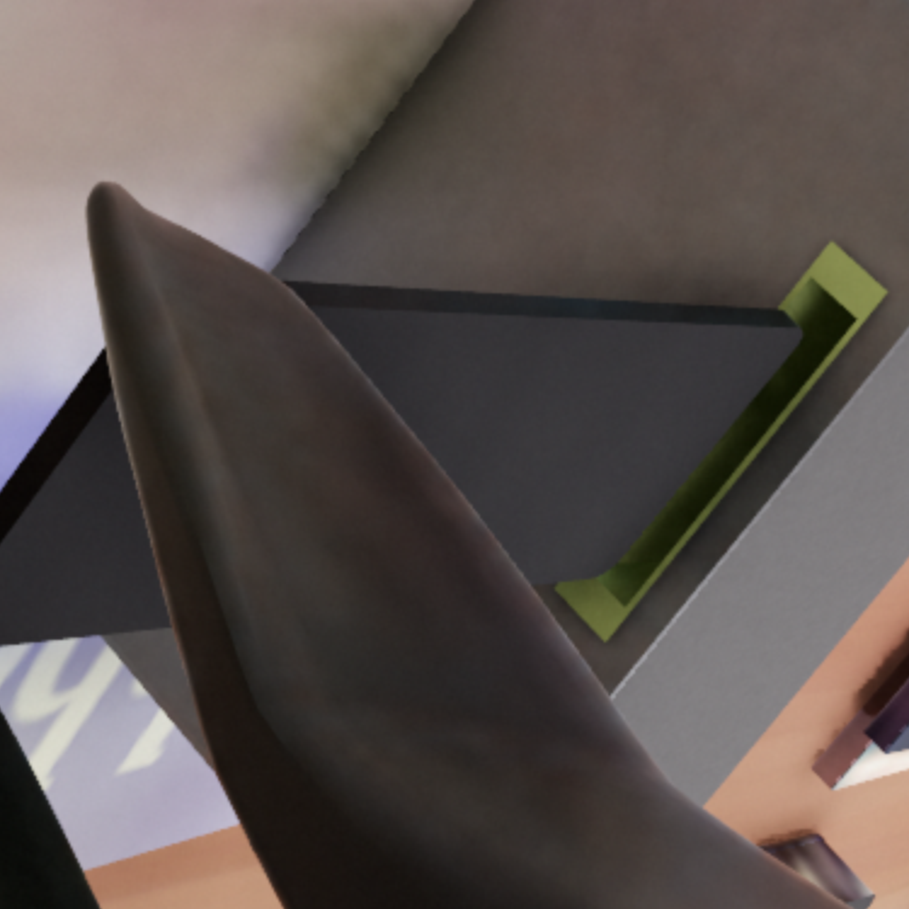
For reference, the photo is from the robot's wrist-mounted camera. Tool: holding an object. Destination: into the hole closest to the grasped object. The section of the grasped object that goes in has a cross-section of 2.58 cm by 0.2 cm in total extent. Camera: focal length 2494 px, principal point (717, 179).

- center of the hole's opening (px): (717, 443)
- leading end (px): (700, 444)
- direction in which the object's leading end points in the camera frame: [0.51, 0.07, 0.86]
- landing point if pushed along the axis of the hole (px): (715, 446)
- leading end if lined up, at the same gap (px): (702, 441)

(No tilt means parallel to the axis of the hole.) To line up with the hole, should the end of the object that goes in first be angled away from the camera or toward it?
away

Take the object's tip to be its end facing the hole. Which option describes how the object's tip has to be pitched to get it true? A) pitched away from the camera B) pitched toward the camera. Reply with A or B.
A

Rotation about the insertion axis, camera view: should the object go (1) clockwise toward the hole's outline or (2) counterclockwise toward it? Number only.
2

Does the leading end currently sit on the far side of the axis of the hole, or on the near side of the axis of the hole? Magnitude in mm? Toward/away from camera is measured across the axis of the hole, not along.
far side, 0.1 mm
